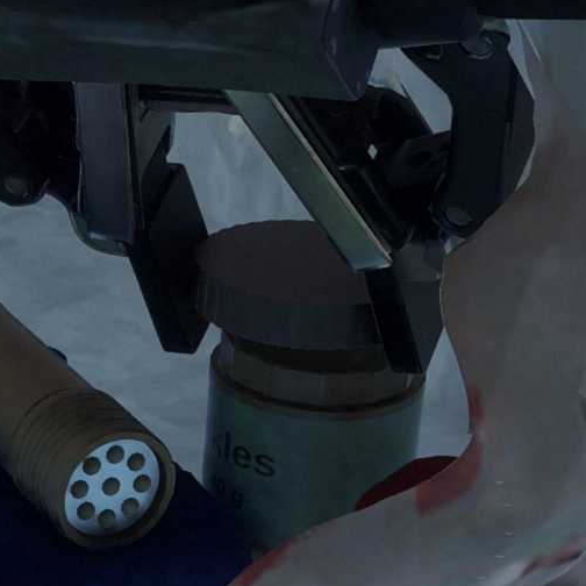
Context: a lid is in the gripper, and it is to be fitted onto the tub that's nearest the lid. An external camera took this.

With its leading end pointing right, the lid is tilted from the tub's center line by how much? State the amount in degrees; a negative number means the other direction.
0
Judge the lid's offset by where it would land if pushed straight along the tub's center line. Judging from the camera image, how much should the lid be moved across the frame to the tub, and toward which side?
4 mm toward the right
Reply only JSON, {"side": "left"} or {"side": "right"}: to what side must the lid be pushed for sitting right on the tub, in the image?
{"side": "right"}
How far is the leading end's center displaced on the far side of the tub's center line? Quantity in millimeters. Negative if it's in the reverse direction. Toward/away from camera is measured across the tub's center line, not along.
-5
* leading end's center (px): (305, 304)
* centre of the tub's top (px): (321, 333)
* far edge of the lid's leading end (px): (309, 261)
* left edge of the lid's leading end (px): (191, 294)
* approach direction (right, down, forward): [-0.09, 0.92, 0.38]
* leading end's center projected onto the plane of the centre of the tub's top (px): (302, 340)
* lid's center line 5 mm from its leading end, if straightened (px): (307, 282)
